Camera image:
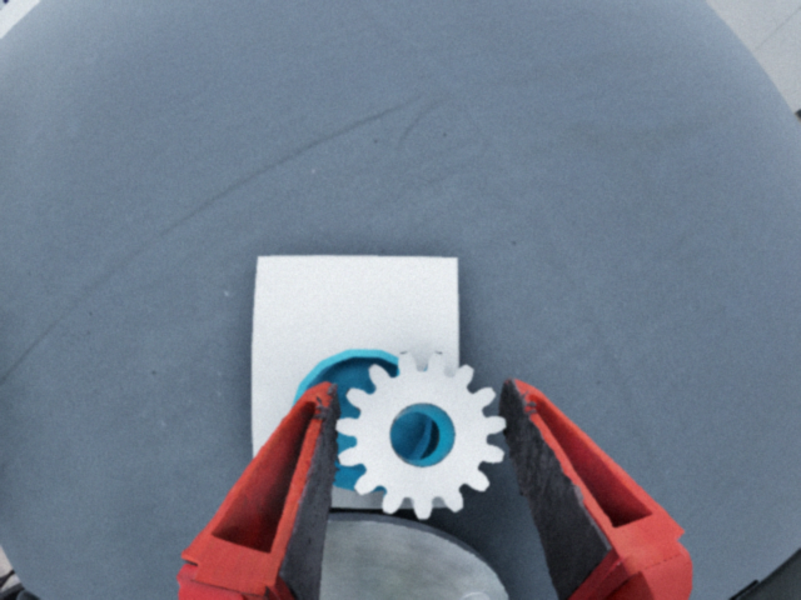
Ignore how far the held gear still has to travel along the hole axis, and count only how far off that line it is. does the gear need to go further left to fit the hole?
yes

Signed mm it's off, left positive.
-16.1 mm

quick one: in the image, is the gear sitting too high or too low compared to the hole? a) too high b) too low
b

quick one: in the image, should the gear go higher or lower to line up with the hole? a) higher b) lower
a

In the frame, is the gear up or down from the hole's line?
It's down from the line in the frame.

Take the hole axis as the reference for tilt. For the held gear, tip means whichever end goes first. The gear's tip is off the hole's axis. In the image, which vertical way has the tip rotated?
Down

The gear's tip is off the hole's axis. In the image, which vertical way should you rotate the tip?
Up
